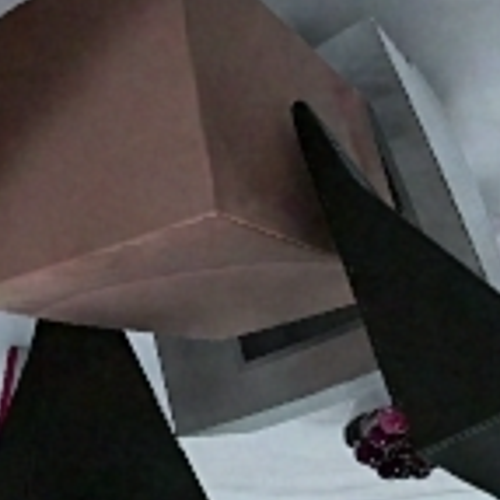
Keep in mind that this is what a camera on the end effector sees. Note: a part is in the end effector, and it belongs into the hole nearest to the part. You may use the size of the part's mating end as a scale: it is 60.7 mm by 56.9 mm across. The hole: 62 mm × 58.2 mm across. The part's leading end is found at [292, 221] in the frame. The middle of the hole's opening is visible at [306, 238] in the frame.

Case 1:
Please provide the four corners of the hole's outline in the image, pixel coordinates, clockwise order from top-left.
[201, 197], [364, 112], [433, 285], [244, 363]

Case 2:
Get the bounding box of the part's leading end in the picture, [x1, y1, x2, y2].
[190, 95, 415, 341]

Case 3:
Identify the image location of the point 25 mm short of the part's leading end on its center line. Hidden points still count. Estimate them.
[249, 203]

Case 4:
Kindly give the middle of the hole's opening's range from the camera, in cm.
21.1 cm

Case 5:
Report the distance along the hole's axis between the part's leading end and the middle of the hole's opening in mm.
12 mm

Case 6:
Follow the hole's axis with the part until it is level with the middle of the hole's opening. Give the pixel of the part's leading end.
[309, 229]

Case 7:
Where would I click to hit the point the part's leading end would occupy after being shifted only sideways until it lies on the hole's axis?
[289, 230]

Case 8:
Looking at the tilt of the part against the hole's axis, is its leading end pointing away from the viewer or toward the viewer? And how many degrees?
away, 1 deg

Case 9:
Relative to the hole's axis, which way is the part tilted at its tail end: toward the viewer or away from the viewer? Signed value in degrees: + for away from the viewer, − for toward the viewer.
-1

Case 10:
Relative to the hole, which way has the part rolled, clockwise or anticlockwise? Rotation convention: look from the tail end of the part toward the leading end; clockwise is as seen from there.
clockwise

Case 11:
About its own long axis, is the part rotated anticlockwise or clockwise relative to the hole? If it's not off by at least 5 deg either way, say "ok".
clockwise
